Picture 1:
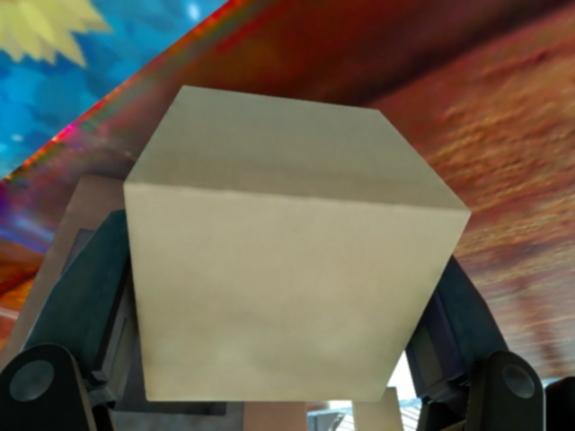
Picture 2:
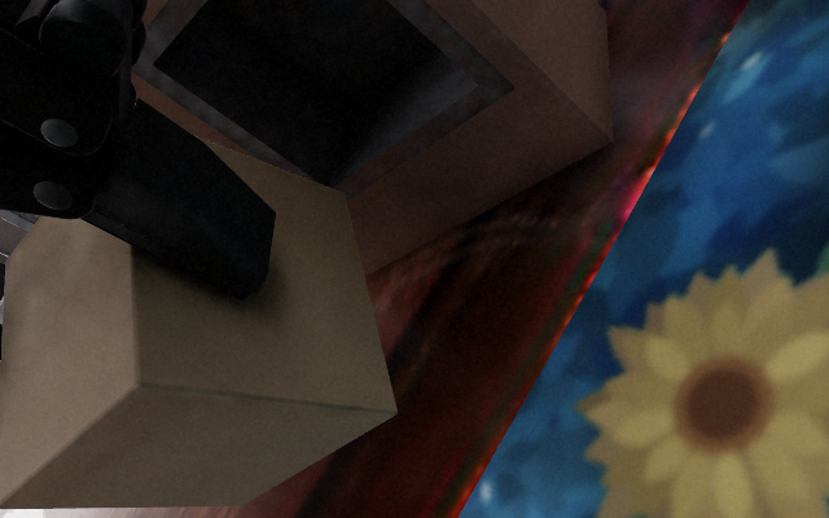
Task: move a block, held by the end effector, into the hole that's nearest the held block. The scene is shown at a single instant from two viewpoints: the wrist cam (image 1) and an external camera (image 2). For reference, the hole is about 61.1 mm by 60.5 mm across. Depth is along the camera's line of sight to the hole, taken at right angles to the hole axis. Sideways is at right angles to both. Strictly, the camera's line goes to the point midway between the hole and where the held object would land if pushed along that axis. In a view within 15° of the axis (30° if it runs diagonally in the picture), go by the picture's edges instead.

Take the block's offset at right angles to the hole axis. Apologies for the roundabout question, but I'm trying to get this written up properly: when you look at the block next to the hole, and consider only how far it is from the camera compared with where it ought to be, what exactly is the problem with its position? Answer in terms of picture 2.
It's too far from the camera
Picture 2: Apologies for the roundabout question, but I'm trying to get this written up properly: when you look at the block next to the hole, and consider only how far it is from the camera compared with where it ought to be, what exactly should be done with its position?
Move it closer to the camera
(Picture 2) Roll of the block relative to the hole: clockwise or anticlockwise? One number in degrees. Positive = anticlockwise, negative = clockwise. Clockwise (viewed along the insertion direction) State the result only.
-0.9
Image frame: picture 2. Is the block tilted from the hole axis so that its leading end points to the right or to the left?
left
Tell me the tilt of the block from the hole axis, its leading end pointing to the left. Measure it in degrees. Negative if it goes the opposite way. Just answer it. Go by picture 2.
21.7
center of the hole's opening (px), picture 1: (154, 323)
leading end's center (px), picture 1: (265, 312)
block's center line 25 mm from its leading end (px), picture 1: (274, 251)
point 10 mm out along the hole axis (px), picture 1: (156, 314)
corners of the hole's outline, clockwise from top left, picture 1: (91, 243), (237, 267), (226, 416), (31, 407)
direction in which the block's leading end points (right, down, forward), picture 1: [-0.14, 0.83, 0.54]
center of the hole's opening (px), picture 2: (312, 75)
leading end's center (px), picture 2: (180, 225)
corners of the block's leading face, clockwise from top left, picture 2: (124, 106), (346, 192), (218, 304), (4, 260)
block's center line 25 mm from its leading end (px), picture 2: (188, 312)
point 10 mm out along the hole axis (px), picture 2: (303, 100)
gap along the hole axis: 38.0 mm
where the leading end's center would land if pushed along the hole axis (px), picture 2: (224, 122)
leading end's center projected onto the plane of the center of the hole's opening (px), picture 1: (236, 348)
